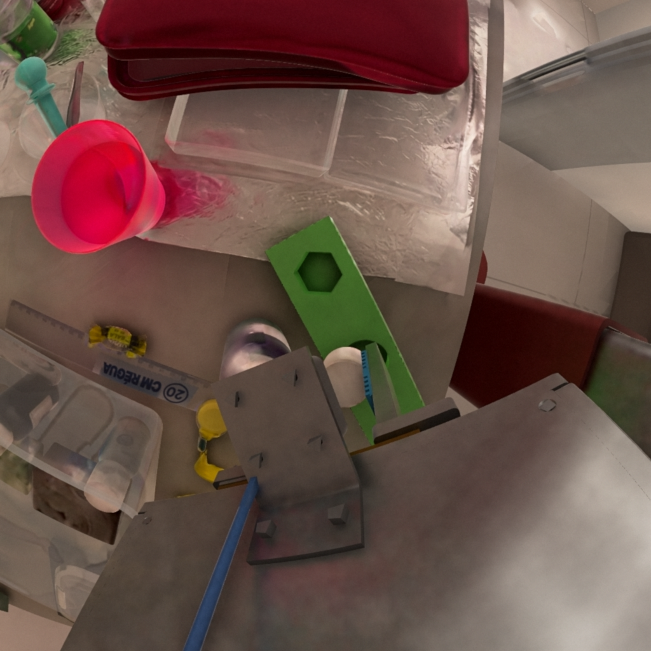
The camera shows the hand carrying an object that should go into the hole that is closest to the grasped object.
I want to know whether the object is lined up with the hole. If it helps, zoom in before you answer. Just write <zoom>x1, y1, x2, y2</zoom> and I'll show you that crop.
<zoom>270, 260, 410, 400</zoom>
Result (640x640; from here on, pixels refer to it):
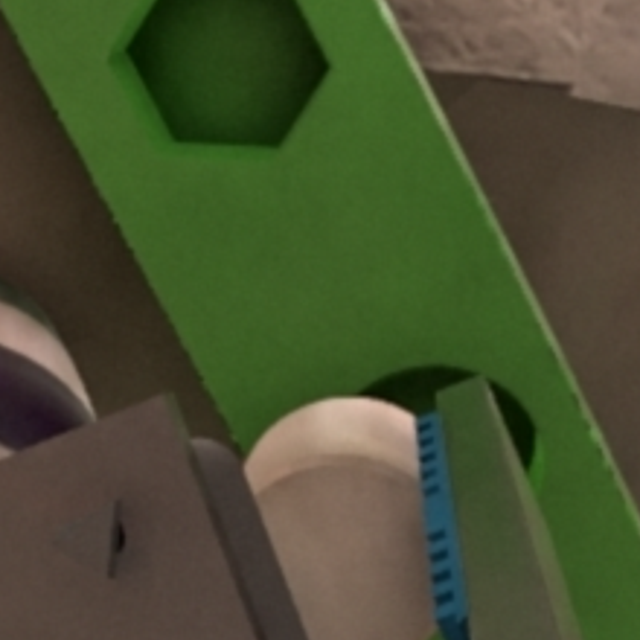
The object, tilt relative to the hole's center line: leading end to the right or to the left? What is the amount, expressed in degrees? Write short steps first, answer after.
Leading end at (348, 501)
20 mm back along its center line: (336, 560)
If it were straight, that would be at (339, 565)
The difference has a component of 3.1 px to the left
At about 9.01 px/mm, that's 3.1 / 9.01 = 0.3 mm
Its back end leans asin(0.3 / 20) = 1° that way, so its leading end points to the right
So: 1° right
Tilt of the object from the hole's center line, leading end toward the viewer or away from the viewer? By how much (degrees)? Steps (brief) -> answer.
If it were straight, the object would be seen about 21° from end-on
It's seen about 20° from end-on
Its back end leans 21 - 20 = 1° toward the viewer, so its leading end points away from the viewer
So: 1° away
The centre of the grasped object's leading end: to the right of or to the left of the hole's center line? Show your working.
Leading end at (348, 501), hole at (431, 470)
Gap along the axis ≈ 23.2 mm
Pushed straight in, it lands at (356, 441)
Its miss has a component of 77.3 px to the left
Scale that way ≈ 7.26 px/mm
Offset = 77.3 / 7.26 = 10.6 mm
So: Left
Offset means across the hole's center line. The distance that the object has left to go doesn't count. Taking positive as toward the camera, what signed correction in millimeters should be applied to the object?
-3.6 mm
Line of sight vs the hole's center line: 20°
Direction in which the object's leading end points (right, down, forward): [0.12, -0.20, 0.97]
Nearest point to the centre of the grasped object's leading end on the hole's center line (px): (432, 533)
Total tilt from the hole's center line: 2°
